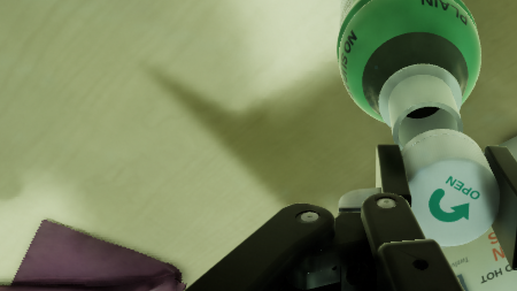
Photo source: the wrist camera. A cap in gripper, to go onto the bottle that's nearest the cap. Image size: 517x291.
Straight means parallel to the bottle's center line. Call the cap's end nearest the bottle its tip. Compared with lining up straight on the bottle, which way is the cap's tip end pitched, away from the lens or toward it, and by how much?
Away from the lens, 12°
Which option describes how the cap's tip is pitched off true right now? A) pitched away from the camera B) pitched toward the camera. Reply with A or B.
A
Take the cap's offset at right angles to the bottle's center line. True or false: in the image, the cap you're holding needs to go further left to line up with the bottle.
True
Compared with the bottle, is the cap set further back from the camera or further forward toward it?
Further back
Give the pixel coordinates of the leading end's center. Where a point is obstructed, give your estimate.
[440, 171]
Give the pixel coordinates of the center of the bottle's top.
[428, 132]
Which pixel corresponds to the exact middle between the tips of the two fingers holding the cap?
[439, 171]
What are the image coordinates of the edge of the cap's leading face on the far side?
[450, 211]
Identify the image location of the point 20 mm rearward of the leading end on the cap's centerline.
[451, 202]
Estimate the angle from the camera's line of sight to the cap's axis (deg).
28°
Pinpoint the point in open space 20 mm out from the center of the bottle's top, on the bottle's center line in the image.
[437, 168]
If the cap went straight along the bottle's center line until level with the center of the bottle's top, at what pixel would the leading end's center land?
[433, 145]
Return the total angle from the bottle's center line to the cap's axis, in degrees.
13°
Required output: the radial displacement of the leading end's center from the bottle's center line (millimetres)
6.4 mm
